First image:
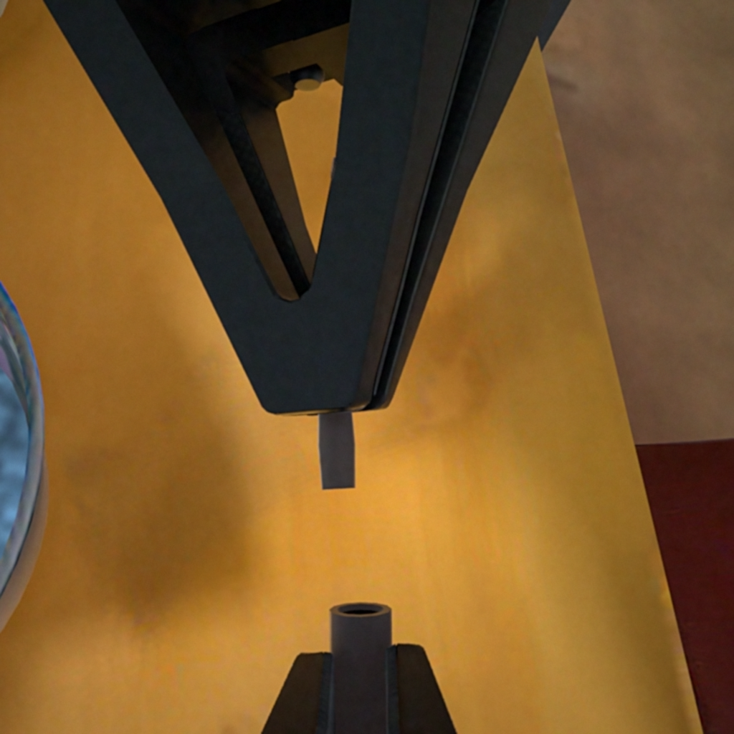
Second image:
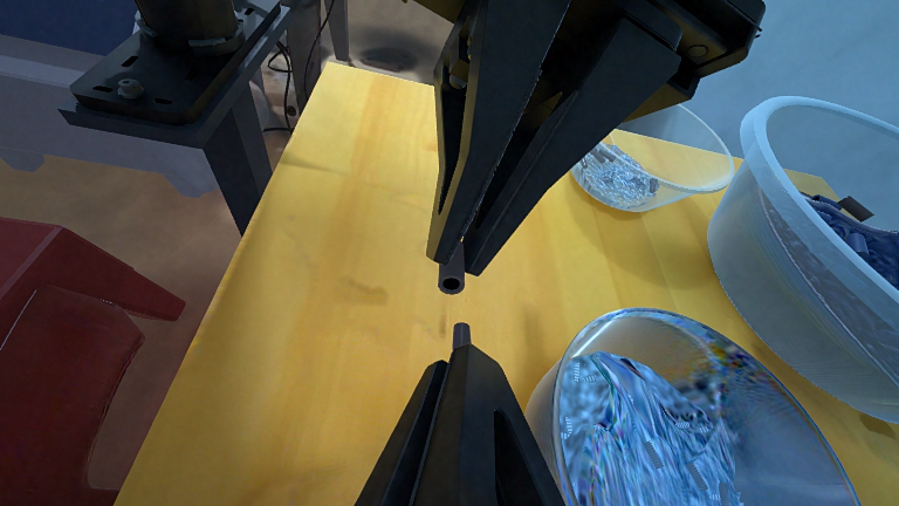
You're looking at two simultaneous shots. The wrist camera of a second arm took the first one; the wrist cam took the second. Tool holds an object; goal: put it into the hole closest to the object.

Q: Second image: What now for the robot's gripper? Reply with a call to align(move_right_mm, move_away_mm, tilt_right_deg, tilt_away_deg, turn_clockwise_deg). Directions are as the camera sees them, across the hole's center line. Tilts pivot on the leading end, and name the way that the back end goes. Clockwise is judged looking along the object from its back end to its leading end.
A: align(-3.4, 0.1, -1, -5, 0)
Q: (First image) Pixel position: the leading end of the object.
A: [338, 489]
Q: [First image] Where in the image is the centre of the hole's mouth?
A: [360, 609]
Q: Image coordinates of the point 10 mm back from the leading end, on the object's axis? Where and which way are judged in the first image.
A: [335, 416]
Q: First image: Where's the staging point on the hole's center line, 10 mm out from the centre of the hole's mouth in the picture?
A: [360, 535]
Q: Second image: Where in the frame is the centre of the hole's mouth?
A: [451, 285]
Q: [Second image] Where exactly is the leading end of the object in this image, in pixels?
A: [461, 327]
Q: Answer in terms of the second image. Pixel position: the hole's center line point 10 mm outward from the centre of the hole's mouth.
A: [450, 309]
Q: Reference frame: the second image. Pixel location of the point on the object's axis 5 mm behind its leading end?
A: [461, 342]
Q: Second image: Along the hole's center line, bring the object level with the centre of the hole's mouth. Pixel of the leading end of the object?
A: [462, 285]
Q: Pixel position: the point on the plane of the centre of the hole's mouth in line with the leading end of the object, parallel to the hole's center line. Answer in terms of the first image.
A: [337, 612]
